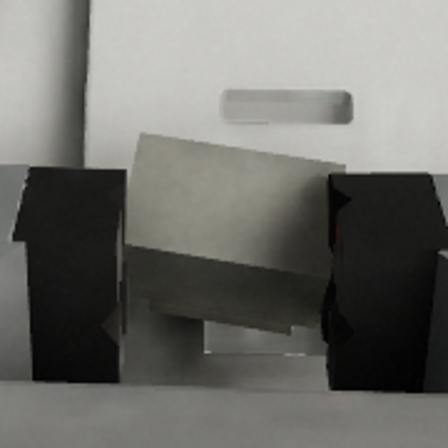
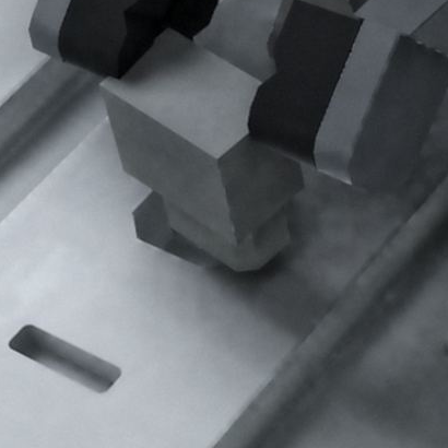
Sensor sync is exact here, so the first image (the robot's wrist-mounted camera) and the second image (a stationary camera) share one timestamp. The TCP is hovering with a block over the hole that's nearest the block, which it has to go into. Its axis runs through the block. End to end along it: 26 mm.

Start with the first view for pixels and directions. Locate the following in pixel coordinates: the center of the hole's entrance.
[282, 312]
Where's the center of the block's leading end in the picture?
[224, 290]
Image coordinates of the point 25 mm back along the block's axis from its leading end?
[231, 208]
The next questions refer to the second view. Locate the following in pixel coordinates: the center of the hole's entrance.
[192, 228]
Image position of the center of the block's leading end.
[224, 230]
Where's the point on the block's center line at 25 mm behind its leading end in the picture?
[193, 98]
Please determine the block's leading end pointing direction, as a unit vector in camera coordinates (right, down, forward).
[0.23, 0.63, 0.74]
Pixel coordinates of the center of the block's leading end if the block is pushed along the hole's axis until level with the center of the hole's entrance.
[229, 253]
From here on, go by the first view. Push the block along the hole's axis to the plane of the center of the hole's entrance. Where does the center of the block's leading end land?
[223, 300]
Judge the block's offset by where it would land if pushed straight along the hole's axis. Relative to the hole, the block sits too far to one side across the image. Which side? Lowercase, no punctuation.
left
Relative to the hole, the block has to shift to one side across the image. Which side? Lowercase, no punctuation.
right
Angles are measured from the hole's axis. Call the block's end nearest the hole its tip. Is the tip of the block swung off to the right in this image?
Yes.
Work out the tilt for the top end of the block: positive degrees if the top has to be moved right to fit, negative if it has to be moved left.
+2°
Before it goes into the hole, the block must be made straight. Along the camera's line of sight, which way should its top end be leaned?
Toward the camera
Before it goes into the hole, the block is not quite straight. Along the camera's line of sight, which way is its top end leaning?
Away from the camera
